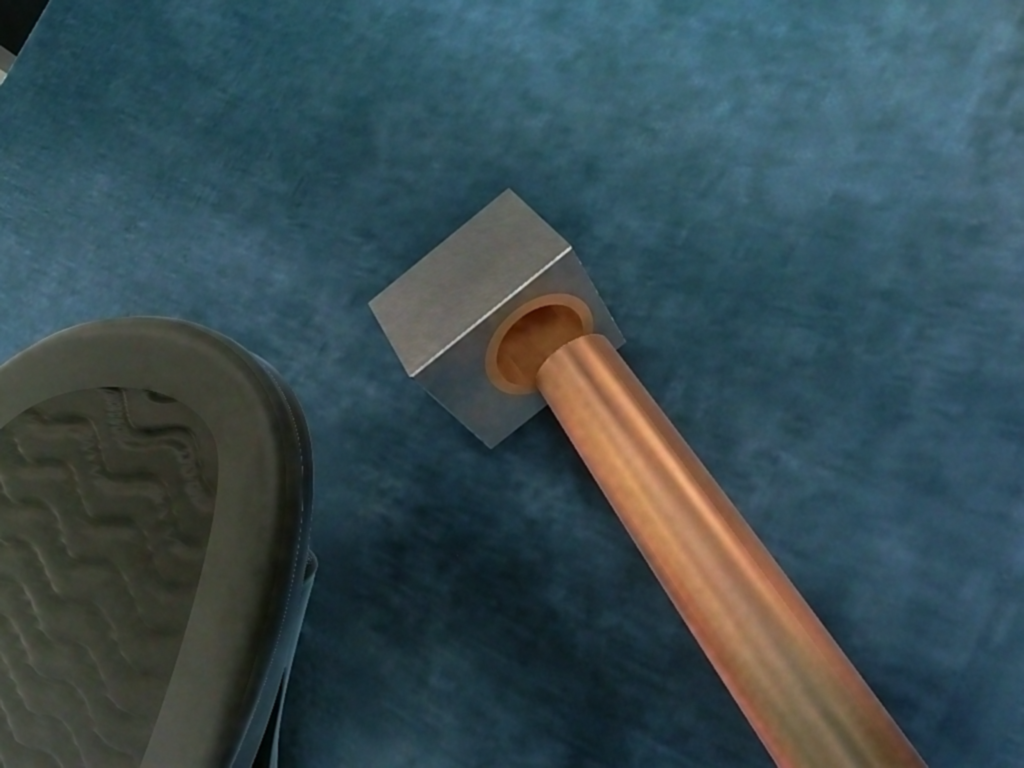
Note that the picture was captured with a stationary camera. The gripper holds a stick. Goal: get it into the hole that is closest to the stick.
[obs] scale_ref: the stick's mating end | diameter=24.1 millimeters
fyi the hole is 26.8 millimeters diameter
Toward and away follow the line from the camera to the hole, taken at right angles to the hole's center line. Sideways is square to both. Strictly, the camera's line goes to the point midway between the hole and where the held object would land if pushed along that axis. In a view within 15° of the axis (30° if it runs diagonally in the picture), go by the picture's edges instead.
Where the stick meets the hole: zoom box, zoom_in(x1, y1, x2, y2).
zoom_in(350, 250, 800, 700)
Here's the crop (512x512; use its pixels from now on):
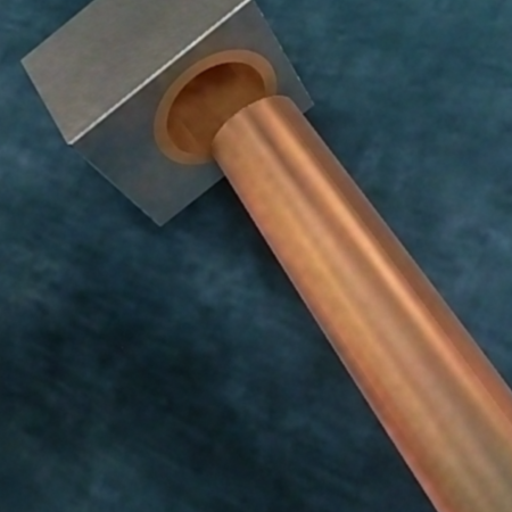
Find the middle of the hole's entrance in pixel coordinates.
(217, 109)
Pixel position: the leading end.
(251, 126)
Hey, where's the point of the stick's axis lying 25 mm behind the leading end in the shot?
(307, 208)
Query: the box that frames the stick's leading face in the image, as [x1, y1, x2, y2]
[210, 93, 292, 157]
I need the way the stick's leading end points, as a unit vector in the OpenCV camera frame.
[-0.48, -0.76, 0.43]
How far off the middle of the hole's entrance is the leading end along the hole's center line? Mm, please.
5.0 mm
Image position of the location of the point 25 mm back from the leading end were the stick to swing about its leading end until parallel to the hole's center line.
(308, 192)
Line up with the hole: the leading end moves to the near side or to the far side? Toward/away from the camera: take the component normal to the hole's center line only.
Near side
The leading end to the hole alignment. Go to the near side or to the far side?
Near side
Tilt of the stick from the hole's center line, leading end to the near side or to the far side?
Near side
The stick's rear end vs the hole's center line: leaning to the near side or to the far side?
Far side
